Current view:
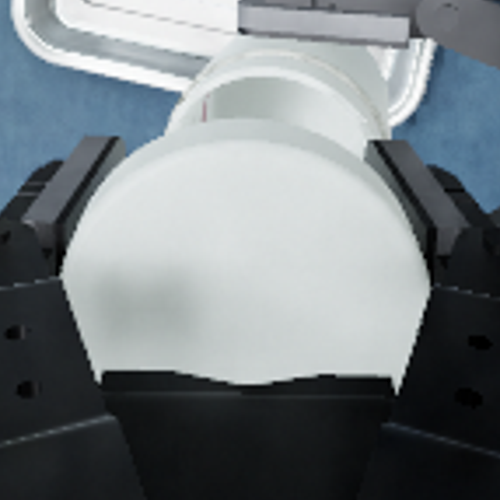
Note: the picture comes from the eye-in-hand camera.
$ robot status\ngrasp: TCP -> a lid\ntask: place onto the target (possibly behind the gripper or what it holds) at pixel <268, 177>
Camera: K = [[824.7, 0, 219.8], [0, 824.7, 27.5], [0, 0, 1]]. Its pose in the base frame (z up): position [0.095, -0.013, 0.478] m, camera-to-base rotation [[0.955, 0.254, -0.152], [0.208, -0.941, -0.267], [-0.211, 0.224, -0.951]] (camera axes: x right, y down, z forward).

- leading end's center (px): (243, 281)
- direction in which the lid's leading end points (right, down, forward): [0.03, -0.23, 0.97]
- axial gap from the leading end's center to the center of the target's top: 39.1 mm
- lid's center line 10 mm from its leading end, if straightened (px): (230, 318)
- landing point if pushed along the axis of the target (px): (280, 179)
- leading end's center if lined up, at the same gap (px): (228, 278)
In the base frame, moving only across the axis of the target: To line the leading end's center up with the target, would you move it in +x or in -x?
-x
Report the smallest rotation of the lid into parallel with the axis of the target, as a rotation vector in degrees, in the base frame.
[2, -10, 0]
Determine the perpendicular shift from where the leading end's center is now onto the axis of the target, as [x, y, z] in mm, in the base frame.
[-2.4, -0.2, 0.0]
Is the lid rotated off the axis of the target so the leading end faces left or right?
left
